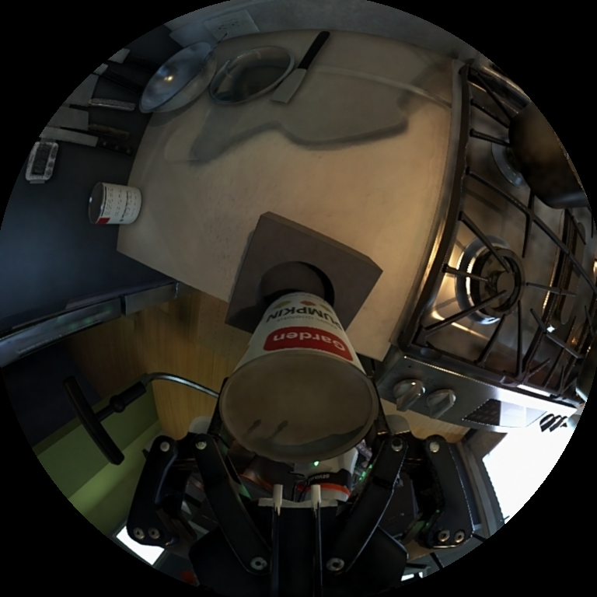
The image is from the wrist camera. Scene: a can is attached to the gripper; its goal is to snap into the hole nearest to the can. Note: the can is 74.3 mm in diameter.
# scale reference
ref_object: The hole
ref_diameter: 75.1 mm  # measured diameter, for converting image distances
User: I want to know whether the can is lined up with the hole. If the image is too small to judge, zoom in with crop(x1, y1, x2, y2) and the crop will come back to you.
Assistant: crop(140, 210, 420, 490)
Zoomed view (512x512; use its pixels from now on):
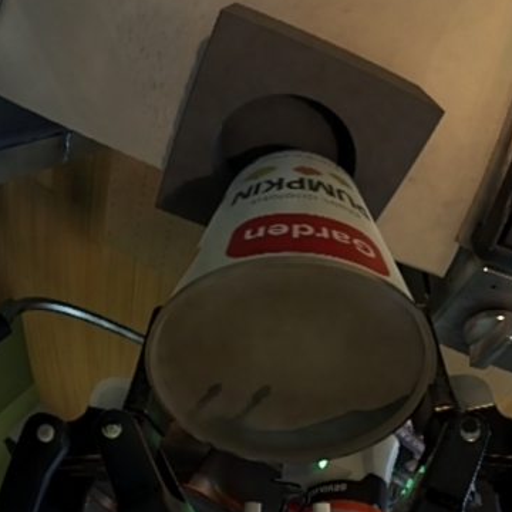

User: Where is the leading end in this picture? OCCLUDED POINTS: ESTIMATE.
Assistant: (292, 221)

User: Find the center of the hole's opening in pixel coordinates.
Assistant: (283, 164)

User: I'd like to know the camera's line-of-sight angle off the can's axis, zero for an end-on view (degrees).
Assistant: 22.1

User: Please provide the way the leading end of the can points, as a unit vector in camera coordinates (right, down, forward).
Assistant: [0.01, -0.23, 0.97]

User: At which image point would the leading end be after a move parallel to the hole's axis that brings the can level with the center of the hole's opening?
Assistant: (292, 203)

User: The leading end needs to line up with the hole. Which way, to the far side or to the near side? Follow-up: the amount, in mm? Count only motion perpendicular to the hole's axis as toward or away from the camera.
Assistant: 24 mm to the near side

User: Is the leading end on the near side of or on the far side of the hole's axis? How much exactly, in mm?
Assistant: 24 mm to the far side

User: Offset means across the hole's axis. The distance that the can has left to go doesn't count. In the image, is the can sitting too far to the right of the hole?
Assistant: Yes

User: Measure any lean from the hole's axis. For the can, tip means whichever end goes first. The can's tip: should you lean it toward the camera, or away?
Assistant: toward
